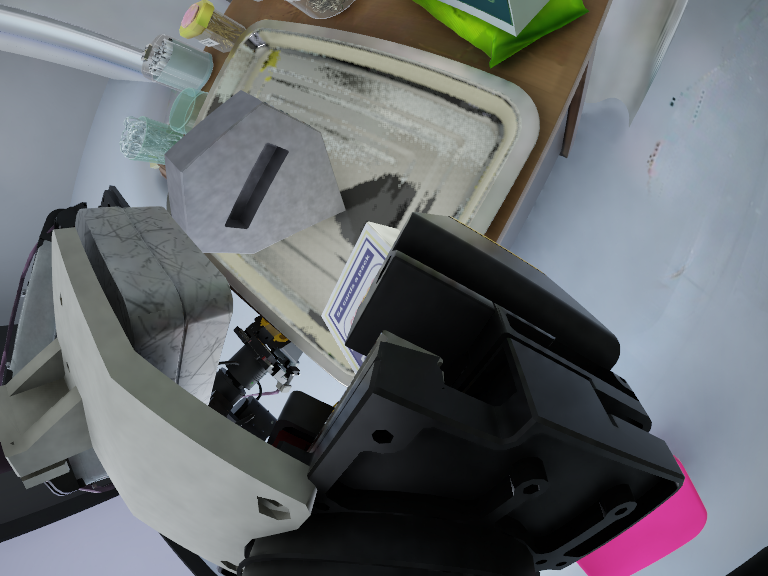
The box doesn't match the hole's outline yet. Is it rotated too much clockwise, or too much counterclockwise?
It's rotated too much counterclockwise.

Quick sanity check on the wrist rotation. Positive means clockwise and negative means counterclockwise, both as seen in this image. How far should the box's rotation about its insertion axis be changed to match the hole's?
9°

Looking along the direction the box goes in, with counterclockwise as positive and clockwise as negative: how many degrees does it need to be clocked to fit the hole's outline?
-9°

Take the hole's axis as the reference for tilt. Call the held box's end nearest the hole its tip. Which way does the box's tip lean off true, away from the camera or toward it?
Away

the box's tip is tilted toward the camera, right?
no

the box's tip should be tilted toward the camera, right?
yes
